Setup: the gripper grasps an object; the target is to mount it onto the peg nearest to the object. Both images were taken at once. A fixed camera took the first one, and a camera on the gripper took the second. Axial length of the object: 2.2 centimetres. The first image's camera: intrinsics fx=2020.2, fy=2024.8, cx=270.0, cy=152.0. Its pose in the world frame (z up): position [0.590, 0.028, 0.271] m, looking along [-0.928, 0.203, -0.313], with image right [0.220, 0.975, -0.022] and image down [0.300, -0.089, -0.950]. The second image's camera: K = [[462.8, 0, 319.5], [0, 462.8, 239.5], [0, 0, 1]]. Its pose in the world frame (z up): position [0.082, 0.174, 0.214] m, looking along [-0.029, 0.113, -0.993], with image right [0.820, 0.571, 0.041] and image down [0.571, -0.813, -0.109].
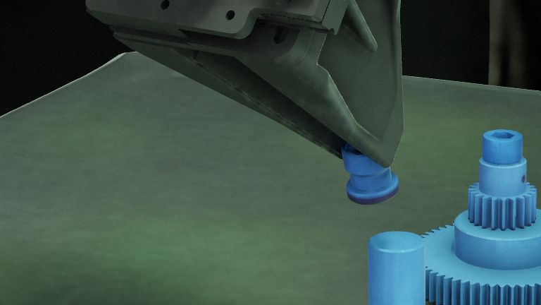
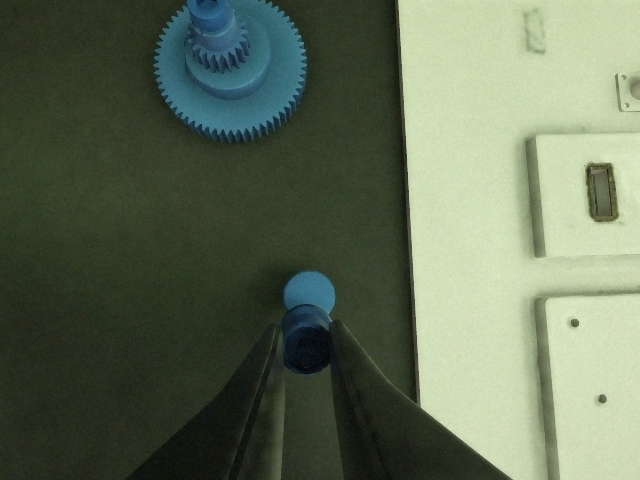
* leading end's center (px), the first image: (373, 192)
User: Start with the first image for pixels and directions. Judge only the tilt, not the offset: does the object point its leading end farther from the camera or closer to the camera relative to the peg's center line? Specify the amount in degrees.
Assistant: 10° farther
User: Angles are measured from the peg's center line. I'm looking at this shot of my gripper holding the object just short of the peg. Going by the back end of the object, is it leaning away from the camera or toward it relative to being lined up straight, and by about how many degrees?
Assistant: Toward the camera, 10°
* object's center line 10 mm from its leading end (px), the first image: (367, 160)
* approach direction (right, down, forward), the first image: [0.02, 0.95, 0.31]
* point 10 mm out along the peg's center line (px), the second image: (309, 296)
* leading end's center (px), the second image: (306, 329)
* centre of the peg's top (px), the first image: (396, 240)
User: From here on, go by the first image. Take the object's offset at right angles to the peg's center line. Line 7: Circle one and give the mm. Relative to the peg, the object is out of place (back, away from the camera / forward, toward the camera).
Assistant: Forward, toward the camera, 6.0 mm
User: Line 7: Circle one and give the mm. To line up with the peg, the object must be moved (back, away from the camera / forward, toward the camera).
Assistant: Back, away from the camera, 6.0 mm
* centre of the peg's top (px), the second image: (309, 296)
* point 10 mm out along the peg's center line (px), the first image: (396, 206)
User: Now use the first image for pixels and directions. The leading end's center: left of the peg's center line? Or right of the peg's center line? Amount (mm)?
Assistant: 6.3 mm left
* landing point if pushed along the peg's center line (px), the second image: (305, 325)
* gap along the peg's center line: 16.4 mm
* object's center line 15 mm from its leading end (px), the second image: (306, 349)
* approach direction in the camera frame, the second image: [-0.04, 0.11, 0.99]
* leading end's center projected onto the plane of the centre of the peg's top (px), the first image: (373, 248)
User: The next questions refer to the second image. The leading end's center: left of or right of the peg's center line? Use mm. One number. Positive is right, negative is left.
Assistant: -1.0
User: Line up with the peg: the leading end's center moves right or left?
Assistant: right
